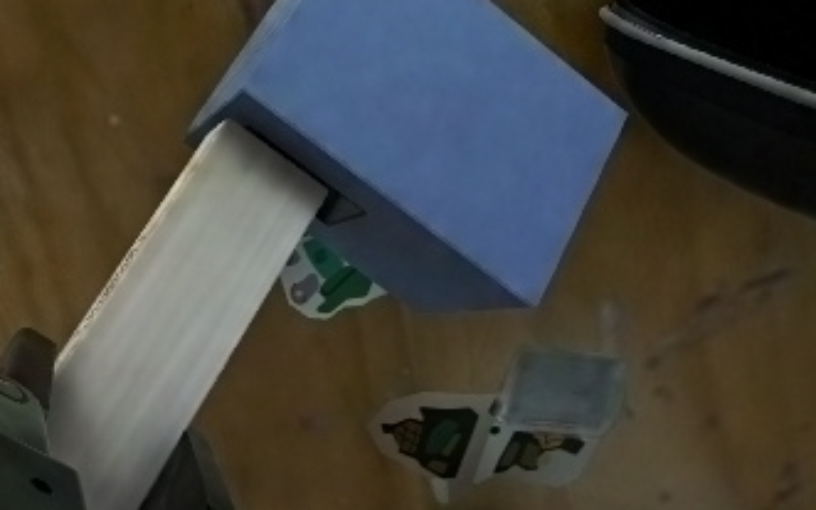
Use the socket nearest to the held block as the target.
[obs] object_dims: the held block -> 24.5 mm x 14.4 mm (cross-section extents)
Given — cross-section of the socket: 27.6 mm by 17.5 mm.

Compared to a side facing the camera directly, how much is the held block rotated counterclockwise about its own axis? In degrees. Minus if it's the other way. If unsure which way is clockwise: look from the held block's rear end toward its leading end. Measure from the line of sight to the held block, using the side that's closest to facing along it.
-10.2

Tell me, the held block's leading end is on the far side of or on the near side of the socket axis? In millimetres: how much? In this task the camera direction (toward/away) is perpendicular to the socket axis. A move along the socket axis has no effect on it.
near side, 4.9 mm

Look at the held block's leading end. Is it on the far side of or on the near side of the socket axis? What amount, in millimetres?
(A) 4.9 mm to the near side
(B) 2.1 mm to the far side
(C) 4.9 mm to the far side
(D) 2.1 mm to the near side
A

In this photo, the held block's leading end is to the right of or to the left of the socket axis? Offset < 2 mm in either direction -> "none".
left

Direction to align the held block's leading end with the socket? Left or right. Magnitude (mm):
right, 5.8 mm

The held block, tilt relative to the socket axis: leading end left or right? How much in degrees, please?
0.0 degrees

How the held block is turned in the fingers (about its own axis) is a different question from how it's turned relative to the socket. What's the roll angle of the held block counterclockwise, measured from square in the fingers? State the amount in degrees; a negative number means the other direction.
1.8

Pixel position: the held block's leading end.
(267, 160)

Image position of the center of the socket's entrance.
(290, 178)

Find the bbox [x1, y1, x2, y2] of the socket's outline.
[222, 128, 363, 223]

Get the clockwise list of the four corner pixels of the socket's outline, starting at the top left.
(222, 147), (251, 128), (363, 211), (325, 223)

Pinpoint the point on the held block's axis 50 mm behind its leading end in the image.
(128, 379)

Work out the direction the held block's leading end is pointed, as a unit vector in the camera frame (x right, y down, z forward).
[0.52, -0.79, 0.31]

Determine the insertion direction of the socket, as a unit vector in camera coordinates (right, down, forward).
[0.52, -0.79, 0.32]

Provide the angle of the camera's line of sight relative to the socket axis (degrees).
68.4 degrees

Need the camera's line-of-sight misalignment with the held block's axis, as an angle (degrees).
68.8 degrees

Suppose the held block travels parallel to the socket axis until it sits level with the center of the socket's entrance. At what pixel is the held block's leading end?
(270, 155)

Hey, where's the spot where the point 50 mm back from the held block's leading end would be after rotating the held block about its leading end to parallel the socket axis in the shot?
(128, 379)
